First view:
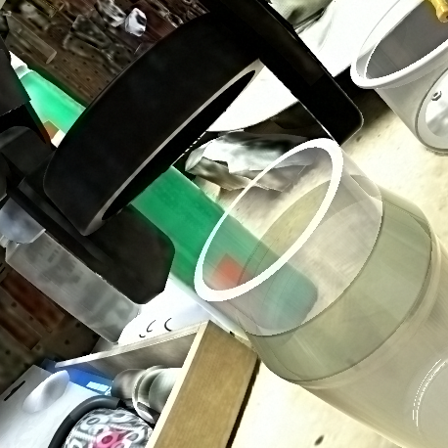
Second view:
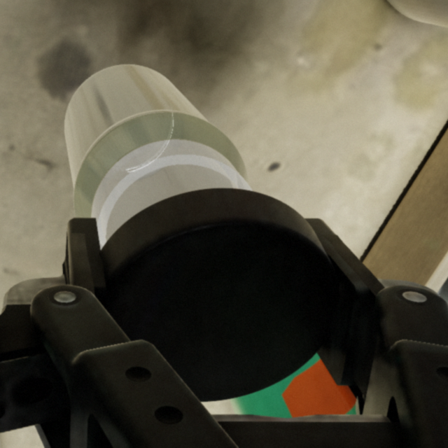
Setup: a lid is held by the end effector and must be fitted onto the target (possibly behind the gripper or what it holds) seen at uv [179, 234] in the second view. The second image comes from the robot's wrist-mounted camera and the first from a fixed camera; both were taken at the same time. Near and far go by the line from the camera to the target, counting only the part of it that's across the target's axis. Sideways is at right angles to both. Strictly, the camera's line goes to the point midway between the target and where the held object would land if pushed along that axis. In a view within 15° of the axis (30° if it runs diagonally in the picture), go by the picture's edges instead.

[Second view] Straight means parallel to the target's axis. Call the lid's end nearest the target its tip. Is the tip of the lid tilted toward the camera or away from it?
toward

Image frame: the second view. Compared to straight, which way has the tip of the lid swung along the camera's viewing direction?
Toward the camera

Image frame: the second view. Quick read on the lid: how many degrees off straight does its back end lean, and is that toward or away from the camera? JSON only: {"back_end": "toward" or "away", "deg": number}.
{"back_end": "away", "deg": 11}

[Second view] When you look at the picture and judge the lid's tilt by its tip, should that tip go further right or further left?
The tip should go further left.

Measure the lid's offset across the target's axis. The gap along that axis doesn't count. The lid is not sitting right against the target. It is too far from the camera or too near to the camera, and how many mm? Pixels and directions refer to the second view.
Too far from the camera, by 2.9 mm.
